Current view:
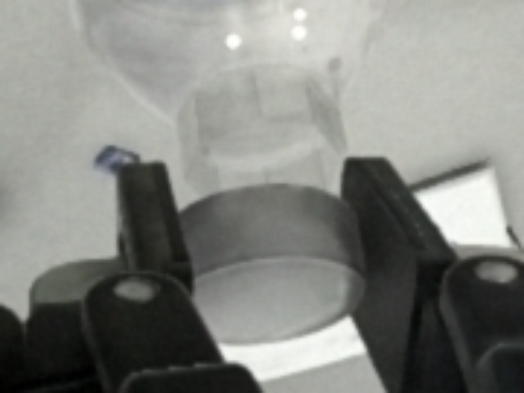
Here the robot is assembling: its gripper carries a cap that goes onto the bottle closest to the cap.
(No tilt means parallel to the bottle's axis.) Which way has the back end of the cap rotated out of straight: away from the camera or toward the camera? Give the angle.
Away from the camera, 6°
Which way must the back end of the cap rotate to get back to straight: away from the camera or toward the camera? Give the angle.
Toward the camera, 6°
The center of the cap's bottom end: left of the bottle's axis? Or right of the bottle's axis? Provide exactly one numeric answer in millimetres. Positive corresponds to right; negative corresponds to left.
-2.7
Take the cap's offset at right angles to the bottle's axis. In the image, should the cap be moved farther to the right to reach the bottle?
Yes
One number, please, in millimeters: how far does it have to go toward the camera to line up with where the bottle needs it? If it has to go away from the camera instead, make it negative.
+6.3 mm
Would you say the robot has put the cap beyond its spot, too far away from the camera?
Yes
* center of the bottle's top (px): (266, 166)
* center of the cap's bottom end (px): (256, 232)
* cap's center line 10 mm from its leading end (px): (264, 294)
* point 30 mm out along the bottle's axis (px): (292, 347)
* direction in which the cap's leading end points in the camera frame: [-0.01, -0.78, 0.62]
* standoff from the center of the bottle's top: 7.0 mm
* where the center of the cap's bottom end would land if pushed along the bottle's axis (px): (251, 194)
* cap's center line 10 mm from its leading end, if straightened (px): (264, 290)
